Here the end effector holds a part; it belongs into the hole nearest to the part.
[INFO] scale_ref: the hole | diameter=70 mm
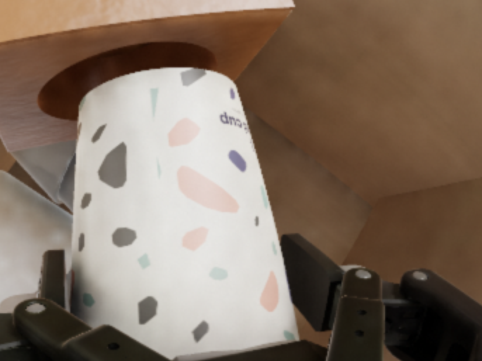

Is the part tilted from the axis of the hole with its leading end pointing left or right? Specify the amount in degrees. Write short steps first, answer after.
Leading end at [158, 102]
50 mm back along its center line: [172, 235]
If it were straight, that would be at [190, 233]
The difference has a component of 17.6 px left
At about 2.83 px/mm, that's 17.6 / 2.83 = 6.2 mm
Its rear end leans asin(6.2 / 50) = 7° that way, so its leading end points right
Answer: right, 7°
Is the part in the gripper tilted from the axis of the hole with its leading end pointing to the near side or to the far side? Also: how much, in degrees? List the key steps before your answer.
If it were straight, the part would be seen about 72° from end-on
It's seen about 68° from end-on
Its rear end leans 72 - 68 = 4° to the near side, so its leading end points to the far side
Answer: far side, 4°
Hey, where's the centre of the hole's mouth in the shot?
[128, 87]
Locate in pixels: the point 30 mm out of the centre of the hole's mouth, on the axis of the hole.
[146, 162]
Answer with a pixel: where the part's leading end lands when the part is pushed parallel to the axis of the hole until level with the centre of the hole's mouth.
[152, 81]
